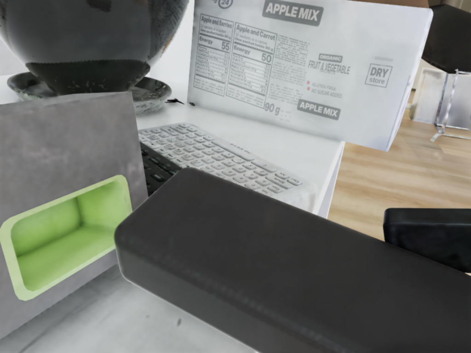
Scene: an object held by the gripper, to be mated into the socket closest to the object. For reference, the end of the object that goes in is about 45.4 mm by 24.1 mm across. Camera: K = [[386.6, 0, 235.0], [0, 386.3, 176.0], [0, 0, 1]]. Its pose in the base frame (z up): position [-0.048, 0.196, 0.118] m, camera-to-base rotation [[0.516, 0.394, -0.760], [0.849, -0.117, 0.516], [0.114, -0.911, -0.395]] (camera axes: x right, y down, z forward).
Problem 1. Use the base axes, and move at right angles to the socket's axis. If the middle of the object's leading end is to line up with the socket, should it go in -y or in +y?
-y
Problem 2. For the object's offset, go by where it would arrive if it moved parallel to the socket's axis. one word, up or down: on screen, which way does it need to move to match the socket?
down
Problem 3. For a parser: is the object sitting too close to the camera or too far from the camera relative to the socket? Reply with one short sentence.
It is too far from the camera.
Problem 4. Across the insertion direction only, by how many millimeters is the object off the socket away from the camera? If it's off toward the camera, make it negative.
+16.3 mm
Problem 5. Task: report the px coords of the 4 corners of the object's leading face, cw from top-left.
x=108, y=228, x=182, y=163, x=183, y=204, x=117, y=271
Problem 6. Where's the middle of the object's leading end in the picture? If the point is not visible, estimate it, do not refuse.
x=151, y=214
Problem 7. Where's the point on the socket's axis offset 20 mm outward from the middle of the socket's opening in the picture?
x=120, y=239
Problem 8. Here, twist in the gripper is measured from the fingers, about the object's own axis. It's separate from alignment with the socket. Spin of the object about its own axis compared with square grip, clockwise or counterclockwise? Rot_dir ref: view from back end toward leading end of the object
Clockwise
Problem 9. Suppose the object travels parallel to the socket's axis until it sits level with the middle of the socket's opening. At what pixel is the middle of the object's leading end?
x=118, y=209
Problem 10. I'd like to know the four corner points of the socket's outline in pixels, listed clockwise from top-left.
x=7, y=224, x=120, y=178, x=130, y=235, x=27, y=296
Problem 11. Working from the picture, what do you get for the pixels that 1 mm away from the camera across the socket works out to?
2.3
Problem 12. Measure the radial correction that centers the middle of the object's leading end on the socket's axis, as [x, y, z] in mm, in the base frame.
[9.6, -16.7, -0.5]
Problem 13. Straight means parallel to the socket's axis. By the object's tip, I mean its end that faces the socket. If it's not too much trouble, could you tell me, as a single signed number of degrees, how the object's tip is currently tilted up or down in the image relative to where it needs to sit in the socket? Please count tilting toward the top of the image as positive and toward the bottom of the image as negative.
+13°
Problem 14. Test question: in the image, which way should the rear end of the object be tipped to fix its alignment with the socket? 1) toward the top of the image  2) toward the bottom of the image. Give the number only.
1
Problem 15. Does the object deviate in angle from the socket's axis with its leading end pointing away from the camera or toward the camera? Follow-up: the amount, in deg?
Toward, 11 degrees
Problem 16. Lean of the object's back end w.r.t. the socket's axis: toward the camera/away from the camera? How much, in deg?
Away, 11 degrees
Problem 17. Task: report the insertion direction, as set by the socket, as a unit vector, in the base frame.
[-0.85, -0.48, -0.22]
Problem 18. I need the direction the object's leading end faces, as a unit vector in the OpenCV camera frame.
[-0.88, -0.34, 0.34]
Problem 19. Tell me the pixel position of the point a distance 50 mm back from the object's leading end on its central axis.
x=273, y=271
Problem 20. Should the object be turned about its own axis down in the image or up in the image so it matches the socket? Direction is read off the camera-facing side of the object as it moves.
Up
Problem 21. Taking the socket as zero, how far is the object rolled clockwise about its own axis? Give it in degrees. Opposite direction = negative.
-15
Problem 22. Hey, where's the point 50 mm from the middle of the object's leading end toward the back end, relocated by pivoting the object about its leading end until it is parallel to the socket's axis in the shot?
x=274, y=234
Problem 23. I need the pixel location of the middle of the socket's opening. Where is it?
x=79, y=230
